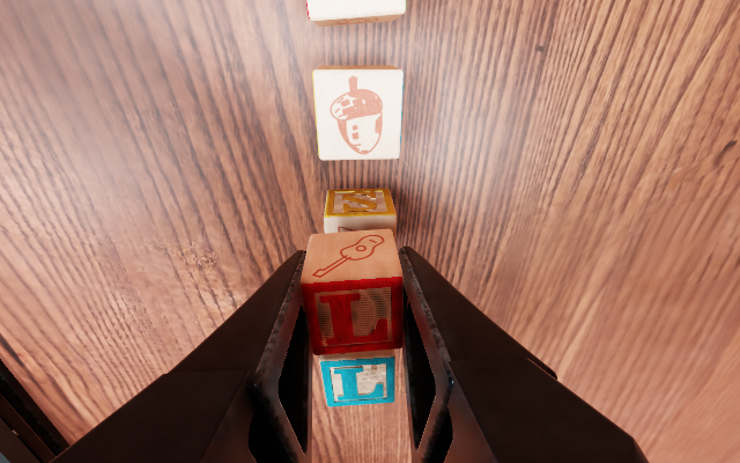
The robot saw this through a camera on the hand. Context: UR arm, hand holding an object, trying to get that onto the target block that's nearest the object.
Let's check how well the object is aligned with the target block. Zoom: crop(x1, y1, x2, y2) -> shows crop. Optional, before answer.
crop(270, 190, 450, 370)
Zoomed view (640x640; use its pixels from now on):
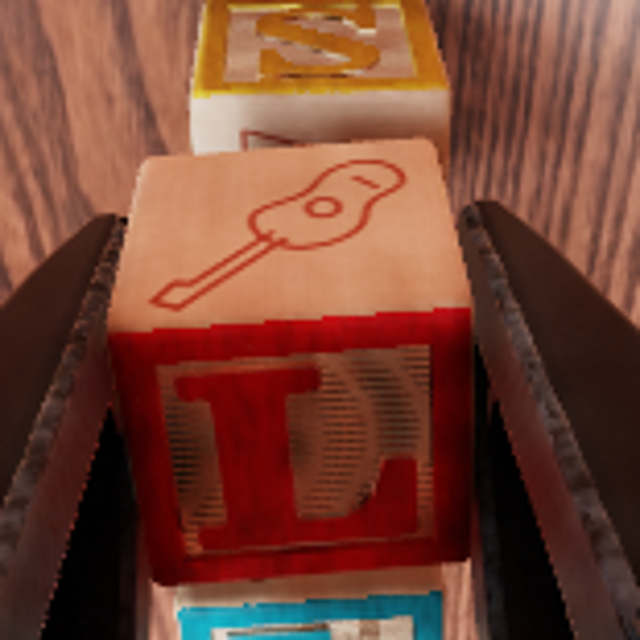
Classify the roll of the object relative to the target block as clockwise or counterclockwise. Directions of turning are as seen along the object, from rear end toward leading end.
Counterclockwise
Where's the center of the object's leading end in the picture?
[297, 263]
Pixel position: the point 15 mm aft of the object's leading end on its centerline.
[299, 350]
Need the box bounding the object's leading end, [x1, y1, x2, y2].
[139, 132, 437, 381]
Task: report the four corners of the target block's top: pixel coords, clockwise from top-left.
[186, 95], [454, 87], [444, 301], [204, 310]
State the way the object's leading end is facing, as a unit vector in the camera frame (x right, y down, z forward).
[-0.06, -0.47, 0.88]
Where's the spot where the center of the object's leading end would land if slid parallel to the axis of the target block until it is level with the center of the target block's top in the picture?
[295, 199]
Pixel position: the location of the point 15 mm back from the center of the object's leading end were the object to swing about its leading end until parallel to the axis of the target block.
[299, 352]
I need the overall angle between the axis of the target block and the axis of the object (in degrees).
1
